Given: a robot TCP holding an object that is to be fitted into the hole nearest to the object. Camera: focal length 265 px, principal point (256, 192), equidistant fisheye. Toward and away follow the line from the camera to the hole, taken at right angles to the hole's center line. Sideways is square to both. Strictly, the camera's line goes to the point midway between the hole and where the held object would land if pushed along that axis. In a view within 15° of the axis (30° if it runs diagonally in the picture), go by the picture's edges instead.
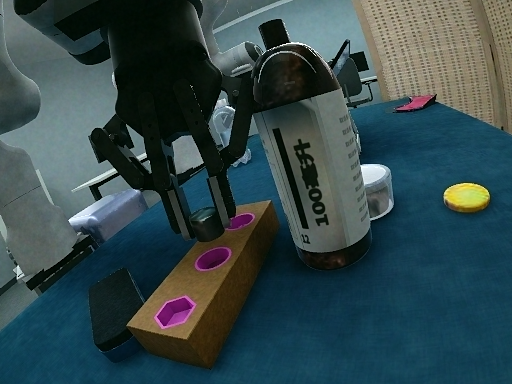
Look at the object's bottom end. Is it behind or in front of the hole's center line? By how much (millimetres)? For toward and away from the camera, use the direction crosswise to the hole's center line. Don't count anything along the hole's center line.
4.4 mm in front
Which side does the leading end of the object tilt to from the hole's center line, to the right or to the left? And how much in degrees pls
3° left
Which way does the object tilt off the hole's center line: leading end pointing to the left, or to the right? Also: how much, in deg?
3° left
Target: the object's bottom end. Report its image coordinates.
(210, 234)
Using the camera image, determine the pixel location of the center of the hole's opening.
(212, 258)
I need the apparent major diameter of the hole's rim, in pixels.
34
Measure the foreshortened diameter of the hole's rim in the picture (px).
16
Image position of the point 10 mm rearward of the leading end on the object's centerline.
(206, 222)
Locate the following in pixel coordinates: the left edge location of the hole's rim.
(197, 265)
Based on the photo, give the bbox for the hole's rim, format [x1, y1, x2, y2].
[197, 248, 228, 269]
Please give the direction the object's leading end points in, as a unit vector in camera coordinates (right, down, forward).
[0.26, 0.90, 0.34]
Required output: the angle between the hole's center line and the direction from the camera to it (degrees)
62
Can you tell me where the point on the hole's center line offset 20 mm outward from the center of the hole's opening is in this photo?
(202, 237)
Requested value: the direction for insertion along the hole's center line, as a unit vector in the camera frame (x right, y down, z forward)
[0.32, 0.89, 0.32]
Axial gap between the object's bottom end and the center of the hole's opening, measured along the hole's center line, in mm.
21.7 mm
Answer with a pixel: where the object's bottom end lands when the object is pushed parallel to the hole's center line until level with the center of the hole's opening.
(221, 257)
